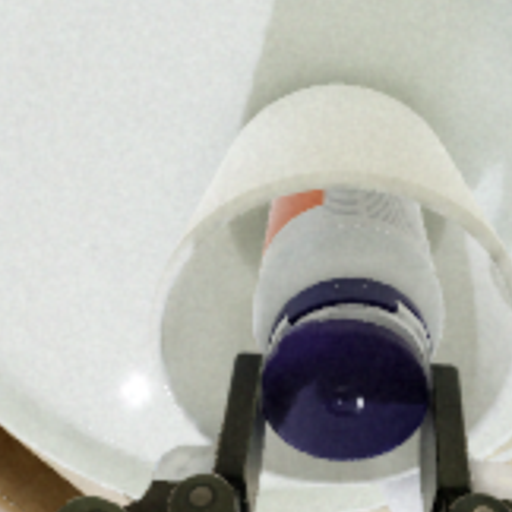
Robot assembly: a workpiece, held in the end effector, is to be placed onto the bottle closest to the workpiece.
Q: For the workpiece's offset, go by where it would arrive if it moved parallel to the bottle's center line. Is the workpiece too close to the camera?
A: No.
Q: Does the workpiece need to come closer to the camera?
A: Yes.
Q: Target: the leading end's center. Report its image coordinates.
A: (342, 387)
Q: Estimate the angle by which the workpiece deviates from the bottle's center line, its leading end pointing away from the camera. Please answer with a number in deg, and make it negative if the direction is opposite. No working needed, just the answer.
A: 1
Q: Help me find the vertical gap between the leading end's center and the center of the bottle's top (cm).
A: 0.23
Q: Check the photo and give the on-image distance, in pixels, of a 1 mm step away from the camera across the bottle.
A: 3.5
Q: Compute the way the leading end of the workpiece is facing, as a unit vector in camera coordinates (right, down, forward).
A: [0.03, -0.65, 0.76]
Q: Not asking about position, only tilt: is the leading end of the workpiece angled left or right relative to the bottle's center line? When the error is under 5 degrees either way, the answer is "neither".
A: neither
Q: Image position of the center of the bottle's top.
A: (350, 375)
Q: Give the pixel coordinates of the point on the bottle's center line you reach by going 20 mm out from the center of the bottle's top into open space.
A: (351, 434)
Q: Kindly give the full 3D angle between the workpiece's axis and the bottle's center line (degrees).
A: 2
